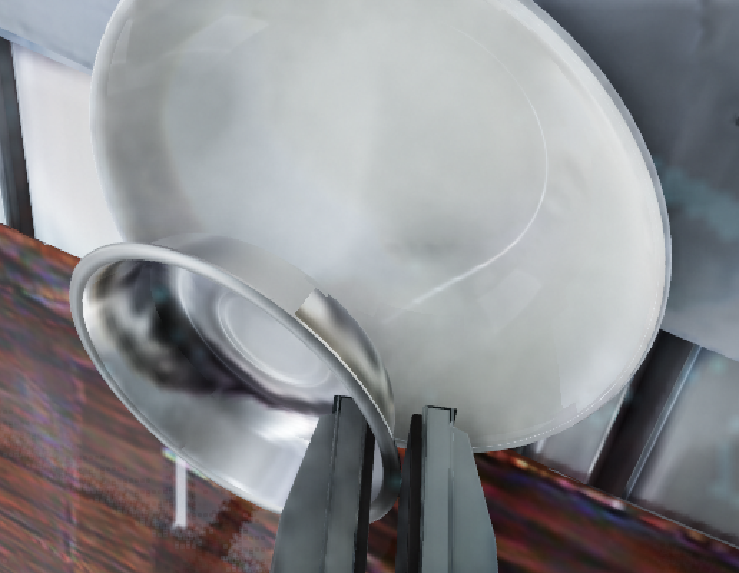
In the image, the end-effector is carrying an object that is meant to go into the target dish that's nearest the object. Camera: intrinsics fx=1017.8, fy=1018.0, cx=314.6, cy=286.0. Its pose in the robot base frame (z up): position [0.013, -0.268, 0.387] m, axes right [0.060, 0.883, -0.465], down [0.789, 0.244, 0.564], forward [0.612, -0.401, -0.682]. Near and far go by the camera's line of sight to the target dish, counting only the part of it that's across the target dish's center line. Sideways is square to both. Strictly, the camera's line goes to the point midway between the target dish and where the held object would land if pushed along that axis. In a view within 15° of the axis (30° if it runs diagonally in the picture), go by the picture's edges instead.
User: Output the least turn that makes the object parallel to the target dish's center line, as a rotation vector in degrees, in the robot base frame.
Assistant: [-4, -8, 0]

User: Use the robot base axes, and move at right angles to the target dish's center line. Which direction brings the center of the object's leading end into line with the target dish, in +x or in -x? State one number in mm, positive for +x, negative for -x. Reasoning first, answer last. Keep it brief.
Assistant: Move right ≈ -2.8 mm, along [0.56, 0.83, 0.00]
Move away from the camera ≈ -23.9 mm, along [0.83, -0.56, 0.00]
x: -2.8 × 0.56 + -23.9 × 0.83 = -21.4 mm
=> -21.4

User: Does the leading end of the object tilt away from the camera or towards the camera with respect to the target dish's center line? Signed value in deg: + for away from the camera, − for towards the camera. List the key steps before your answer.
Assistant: Leading end at (274, 335)
10 mm back along its center line: (242, 375)
If it were straight, that would be at (245, 371)
The difference has a component of 5.7 px away from the camera
At about 3.59 px/mm, that's 5.7 / 3.59 = 1.6 mm
Its tail end leans asin(1.6 / 10) = 9° that way, so its leading end points towards the camera
=> -9

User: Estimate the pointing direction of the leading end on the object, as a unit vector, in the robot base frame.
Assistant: [-0.14, 0.08, -0.99]

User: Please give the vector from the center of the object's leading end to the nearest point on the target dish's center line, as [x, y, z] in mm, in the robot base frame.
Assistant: [-21.4, 11.0, 0.0]

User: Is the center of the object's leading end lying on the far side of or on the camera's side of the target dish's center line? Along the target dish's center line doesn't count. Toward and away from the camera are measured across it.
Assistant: Far side

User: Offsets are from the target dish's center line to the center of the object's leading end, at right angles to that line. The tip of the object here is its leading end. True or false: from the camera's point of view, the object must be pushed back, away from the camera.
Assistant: False
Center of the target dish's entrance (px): (344, 225)
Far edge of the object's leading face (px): (234, 382)
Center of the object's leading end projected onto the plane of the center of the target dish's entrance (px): (294, 311)
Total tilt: 9°
